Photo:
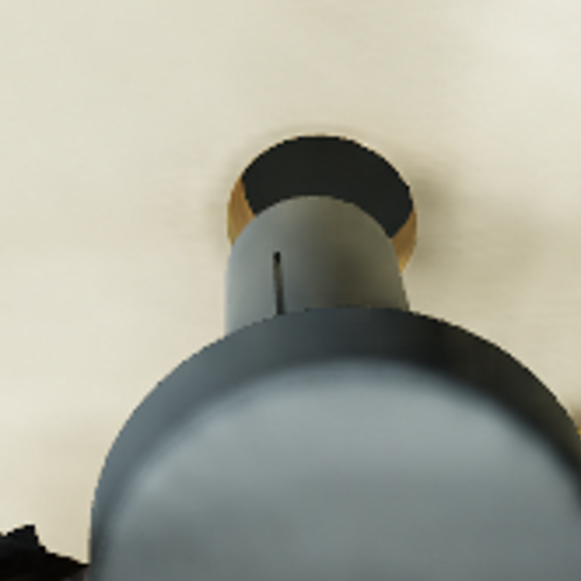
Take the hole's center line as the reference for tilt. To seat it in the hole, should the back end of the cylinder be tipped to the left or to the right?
left
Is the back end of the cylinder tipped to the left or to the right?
right
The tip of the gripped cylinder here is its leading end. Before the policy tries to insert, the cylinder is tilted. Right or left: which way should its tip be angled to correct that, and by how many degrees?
Right, 7 degrees
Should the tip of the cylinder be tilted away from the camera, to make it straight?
No
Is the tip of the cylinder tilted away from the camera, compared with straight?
Yes
